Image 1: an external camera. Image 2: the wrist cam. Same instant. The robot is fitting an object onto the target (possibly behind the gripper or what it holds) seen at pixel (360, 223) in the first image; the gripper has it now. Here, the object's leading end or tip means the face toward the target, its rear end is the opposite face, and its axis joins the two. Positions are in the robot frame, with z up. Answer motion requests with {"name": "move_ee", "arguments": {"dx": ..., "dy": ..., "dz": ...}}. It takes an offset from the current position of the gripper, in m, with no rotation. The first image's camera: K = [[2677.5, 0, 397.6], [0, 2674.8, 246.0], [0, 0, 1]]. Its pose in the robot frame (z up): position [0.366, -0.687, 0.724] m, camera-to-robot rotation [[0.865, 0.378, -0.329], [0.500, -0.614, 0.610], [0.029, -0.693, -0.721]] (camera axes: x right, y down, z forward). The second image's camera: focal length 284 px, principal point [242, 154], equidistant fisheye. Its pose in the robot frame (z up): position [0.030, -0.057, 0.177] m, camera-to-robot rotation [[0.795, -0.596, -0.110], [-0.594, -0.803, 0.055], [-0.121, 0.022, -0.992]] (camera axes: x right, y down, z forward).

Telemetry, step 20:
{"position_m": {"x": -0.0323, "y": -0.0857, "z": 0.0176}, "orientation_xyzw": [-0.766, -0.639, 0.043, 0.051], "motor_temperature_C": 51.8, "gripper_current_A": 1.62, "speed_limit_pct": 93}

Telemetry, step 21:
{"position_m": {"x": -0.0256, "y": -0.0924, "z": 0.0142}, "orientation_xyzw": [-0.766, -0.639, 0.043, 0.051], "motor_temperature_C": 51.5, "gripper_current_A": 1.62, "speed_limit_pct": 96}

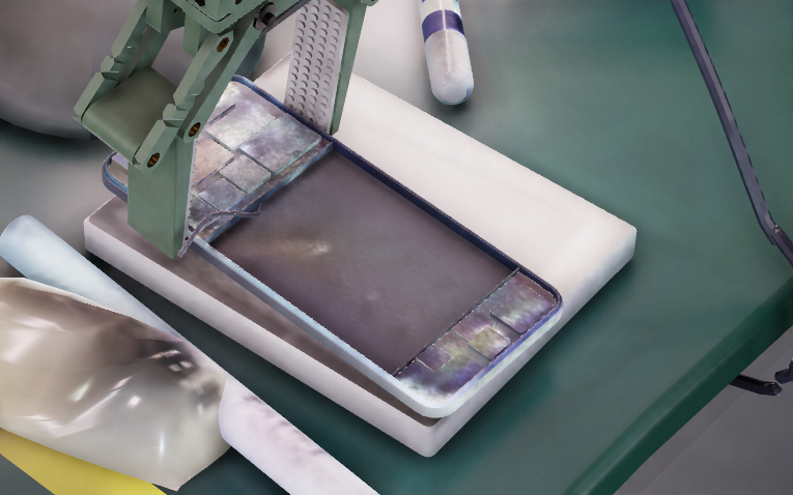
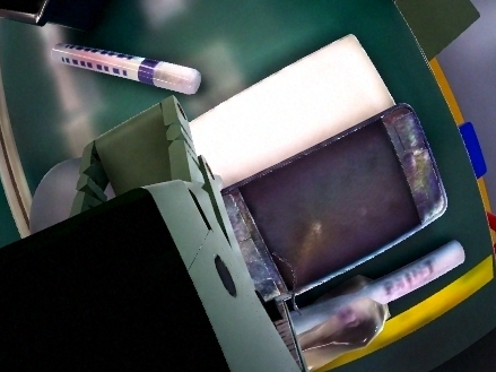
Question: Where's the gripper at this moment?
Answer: {"x": -0.0256, "y": -0.0924, "z": 0.0142}
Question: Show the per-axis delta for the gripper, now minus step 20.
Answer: {"x": 0.0067, "y": -0.0067, "z": -0.0034}
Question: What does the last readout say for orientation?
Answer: [-0.766, -0.639, 0.043, 0.051]
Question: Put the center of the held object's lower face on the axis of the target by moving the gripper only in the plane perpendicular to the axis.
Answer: {"name": "move_ee", "arguments": {"dx": 0.0022, "dy": 0.0201, "dz": 0.0000}}
